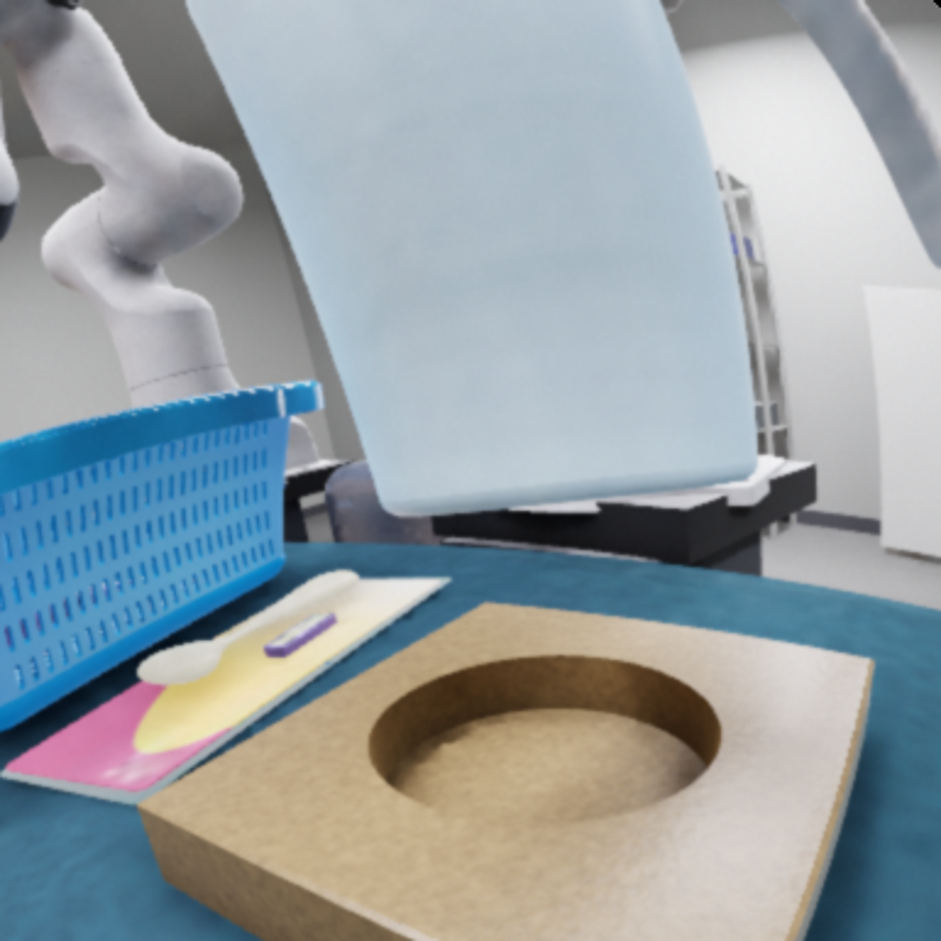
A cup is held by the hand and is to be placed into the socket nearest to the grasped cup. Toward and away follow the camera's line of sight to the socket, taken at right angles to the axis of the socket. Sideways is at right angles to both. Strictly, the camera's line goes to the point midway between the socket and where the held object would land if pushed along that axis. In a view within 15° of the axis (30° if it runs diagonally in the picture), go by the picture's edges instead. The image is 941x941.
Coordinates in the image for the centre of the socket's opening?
(543, 721)
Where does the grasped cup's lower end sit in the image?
(570, 489)
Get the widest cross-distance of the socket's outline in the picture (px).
354 px
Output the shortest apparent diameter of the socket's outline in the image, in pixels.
168 px
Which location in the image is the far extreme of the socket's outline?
(544, 655)
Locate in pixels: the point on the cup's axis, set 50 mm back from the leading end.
(502, 202)
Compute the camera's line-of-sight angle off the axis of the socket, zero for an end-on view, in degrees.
64°
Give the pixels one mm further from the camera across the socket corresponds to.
2.3
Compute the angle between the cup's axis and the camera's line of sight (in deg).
87°
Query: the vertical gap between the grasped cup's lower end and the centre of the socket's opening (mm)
45.4 mm
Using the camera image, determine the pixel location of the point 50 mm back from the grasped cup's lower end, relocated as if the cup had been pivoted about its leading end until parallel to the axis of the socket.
(511, 193)
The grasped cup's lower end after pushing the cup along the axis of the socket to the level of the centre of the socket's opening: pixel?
(588, 736)
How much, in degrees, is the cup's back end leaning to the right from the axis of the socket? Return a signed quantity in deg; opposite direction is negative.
-2
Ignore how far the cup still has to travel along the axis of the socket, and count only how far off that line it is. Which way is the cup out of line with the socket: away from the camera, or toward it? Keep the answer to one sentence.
It is out of line toward the camera.
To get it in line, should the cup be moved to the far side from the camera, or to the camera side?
To the far side from the camera, 6.6 mm.
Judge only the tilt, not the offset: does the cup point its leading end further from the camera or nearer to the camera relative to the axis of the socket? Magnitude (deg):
nearer, 6°
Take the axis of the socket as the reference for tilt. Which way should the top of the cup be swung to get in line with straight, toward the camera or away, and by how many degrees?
Toward the camera, 6°
